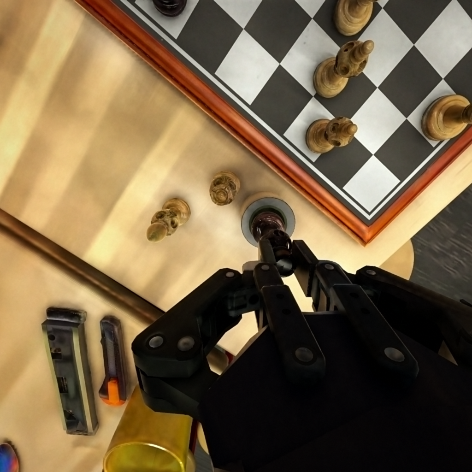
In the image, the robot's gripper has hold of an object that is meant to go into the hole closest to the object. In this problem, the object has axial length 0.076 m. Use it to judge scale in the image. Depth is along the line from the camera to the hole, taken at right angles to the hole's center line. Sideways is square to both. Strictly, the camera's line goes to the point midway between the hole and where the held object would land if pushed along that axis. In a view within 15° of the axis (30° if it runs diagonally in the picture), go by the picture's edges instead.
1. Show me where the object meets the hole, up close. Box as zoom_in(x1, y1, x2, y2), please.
zoom_in(210, 190, 310, 290)
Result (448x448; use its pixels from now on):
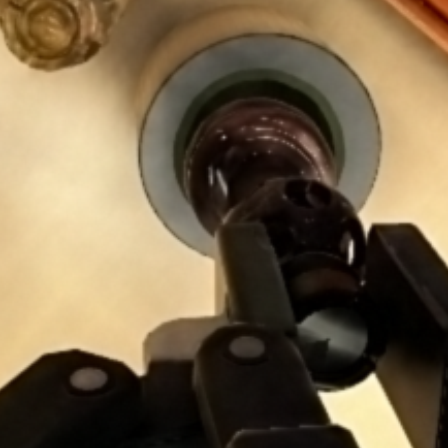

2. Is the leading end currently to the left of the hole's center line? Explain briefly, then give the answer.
Leading end at (256, 168), hole at (259, 154)
Gap along the axis ≈ 6.4 mm
Pushed straight in, it lands at (252, 159)
Its miss has a component of 8.8 px left
Scale that way ≈ 4.74 px/mm
Offset = 8.8 / 4.74 = 1.9 mm
Final answer: yes

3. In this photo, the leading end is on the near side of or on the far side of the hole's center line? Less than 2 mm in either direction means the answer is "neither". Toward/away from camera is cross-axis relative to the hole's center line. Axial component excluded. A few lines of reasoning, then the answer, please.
Leading end at (256, 168), hole at (259, 154)
Gap along the axis ≈ 6.4 mm
Pushed straight in, it lands at (252, 159)
Its miss has a component of 1.9 px to the far side
Scale that way ≈ 4.46 px/mm
Offset = 1.9 / 4.46 = 0.4 mm
Final answer: neither

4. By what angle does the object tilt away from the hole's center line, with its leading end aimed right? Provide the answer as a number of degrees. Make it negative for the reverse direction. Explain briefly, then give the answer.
Leading end at (256, 168)
50 mm back along its center line: (301, 260)
If it were straight, that would be at (294, 257)
The difference has a component of 5.2 px right
At about 6.17 px/mm, that's 5.2 / 6.17 = 0.8 mm
Its rear end leans asin(0.8 / 50) = 1° that way, so its leading end points left
Final answer: -1
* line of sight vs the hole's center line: 18°
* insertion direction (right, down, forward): [0.00, -0.33, 0.95]
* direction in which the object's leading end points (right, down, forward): [-0.02, -0.33, 0.94]
